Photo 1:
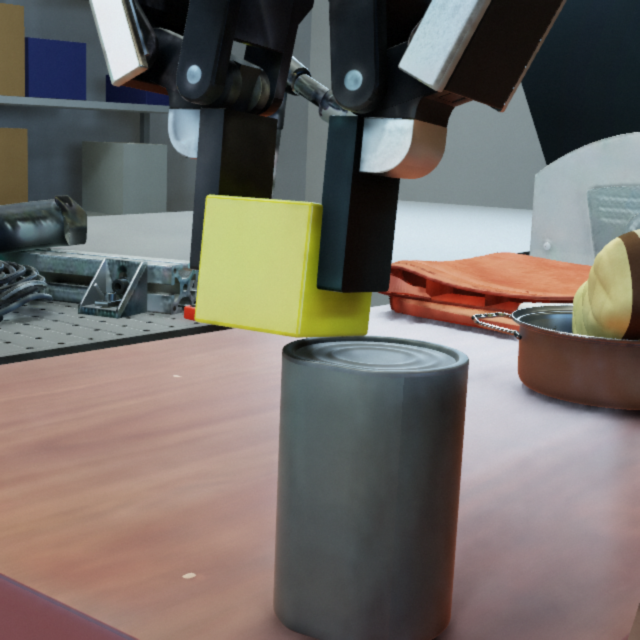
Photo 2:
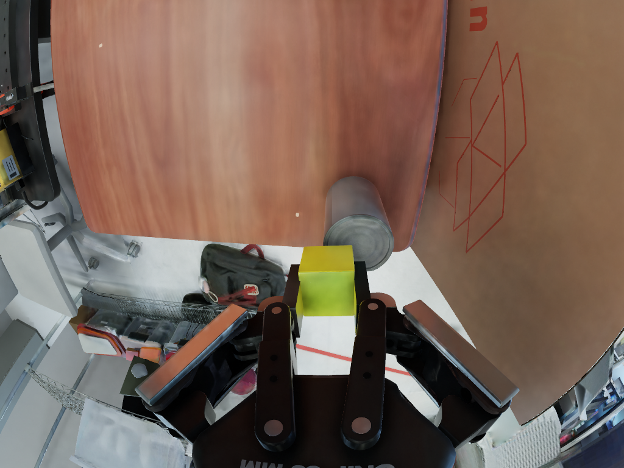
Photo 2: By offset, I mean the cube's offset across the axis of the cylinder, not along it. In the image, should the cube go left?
No
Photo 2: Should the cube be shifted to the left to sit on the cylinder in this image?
No
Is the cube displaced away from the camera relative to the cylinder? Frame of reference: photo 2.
Yes
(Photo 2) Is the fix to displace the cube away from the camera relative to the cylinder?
No
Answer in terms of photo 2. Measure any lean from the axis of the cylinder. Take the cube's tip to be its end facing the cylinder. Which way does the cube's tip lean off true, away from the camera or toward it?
Away
